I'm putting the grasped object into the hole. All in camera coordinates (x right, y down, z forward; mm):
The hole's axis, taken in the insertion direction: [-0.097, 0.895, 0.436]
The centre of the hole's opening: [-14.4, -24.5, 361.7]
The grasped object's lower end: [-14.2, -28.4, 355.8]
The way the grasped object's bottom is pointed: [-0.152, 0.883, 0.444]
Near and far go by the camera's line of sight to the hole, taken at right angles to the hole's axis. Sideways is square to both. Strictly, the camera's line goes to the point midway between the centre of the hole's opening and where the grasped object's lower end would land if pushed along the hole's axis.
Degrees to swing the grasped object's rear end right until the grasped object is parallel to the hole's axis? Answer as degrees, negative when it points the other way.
-3
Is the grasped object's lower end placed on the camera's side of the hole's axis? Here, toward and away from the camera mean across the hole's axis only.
Yes
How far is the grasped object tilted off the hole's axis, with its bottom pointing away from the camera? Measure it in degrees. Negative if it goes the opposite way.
1
